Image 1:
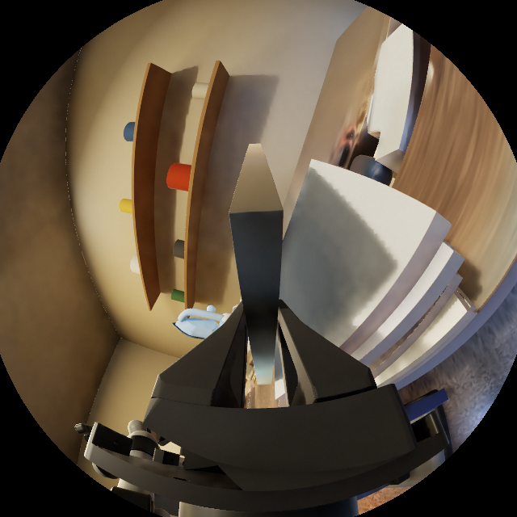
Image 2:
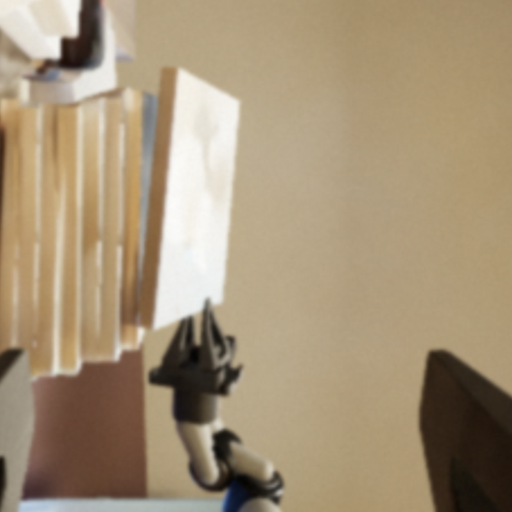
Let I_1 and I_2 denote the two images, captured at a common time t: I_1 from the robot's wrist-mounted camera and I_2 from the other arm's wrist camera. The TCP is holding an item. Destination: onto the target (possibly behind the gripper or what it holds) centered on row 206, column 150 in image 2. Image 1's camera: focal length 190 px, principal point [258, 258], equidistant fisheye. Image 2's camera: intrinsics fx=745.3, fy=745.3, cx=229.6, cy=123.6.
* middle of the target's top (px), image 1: [301, 261]
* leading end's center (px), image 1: [266, 252]
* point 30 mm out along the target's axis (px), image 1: [278, 255]
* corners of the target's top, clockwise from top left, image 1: [311, 158], [436, 210], [275, 400], [270, 272]
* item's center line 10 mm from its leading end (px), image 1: [258, 253]
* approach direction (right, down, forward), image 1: [0.97, 0.22, 0.12]
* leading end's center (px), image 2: [187, 197]
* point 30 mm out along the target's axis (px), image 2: [176, 207]
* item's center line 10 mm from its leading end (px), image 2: [195, 198]
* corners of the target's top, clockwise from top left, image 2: [142, 89], [161, 97], [157, 294], [137, 350]
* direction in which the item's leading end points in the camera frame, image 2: [-0.96, -0.06, 0.28]
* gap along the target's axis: 42.9 mm
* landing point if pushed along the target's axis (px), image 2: [150, 196]
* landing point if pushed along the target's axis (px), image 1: [298, 260]

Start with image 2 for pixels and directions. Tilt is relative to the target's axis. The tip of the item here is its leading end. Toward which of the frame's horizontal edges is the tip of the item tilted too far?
Toward the top edge

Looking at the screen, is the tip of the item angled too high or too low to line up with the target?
Too high

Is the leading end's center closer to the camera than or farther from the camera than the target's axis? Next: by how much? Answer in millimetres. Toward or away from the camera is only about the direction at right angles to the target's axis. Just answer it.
8.2 mm closer

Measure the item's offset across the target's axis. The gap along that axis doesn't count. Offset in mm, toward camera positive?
8.2 mm

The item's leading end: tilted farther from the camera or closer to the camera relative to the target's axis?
farther

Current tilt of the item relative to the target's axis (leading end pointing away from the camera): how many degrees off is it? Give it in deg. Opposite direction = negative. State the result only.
+16.5

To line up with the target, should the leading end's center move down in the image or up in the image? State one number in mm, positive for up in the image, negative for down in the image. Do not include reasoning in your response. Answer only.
-11.3

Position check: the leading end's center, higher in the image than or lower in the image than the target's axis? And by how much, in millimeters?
11.3 mm higher

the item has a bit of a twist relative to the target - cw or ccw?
cw

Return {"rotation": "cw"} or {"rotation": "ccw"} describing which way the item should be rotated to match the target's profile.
{"rotation": "ccw"}

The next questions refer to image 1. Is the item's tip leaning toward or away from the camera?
It's leaning toward the camera.

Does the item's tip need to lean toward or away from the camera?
It needs to lean away from the camera.
